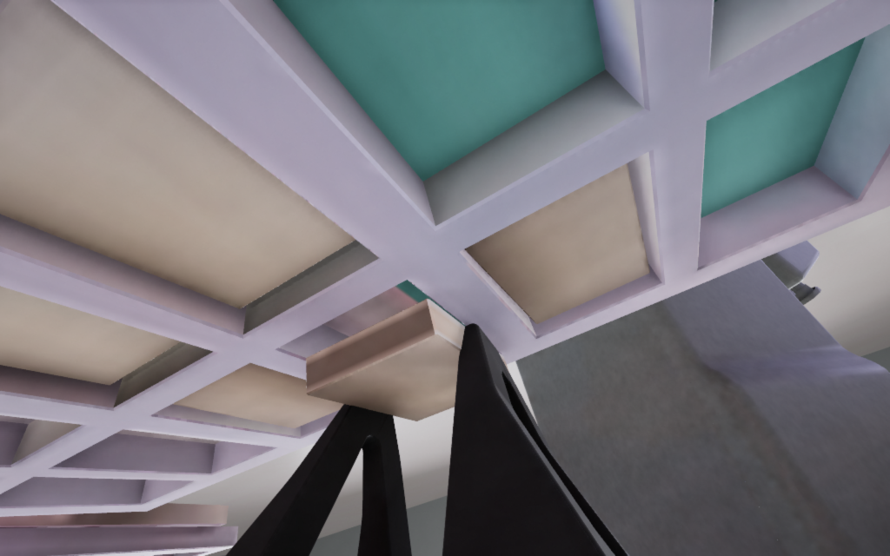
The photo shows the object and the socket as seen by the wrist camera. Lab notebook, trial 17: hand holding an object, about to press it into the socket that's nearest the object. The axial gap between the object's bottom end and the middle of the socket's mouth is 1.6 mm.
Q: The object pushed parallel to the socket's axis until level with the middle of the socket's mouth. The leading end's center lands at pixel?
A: [417, 351]
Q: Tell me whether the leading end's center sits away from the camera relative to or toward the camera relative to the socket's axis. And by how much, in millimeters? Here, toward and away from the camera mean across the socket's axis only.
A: 2.1 mm away
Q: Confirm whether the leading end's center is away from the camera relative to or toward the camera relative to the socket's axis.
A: away
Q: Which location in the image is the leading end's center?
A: [418, 356]
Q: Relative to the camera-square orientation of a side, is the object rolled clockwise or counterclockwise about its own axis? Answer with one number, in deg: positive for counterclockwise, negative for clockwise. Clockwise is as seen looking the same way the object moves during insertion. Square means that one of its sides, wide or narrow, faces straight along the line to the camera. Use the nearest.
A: 26.7
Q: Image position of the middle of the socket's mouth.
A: [404, 351]
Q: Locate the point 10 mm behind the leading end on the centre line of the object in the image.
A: [424, 389]
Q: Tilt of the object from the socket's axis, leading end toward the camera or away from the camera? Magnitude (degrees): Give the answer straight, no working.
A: 1.5° toward
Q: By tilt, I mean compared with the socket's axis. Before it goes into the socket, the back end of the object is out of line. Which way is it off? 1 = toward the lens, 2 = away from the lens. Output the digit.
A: 2
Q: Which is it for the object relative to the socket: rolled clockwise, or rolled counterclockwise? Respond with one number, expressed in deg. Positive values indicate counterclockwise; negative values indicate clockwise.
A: -1.1
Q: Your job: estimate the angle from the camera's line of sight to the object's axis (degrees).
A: 66.4
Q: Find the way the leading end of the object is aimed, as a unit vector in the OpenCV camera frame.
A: [-0.22, -0.80, 0.56]
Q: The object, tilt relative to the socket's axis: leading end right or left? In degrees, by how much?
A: 0.6° left
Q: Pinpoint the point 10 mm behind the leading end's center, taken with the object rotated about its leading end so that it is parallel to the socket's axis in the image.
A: [424, 388]
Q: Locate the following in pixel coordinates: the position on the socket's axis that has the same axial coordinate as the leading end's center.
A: [405, 356]
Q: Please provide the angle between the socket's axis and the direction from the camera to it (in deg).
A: 63.7
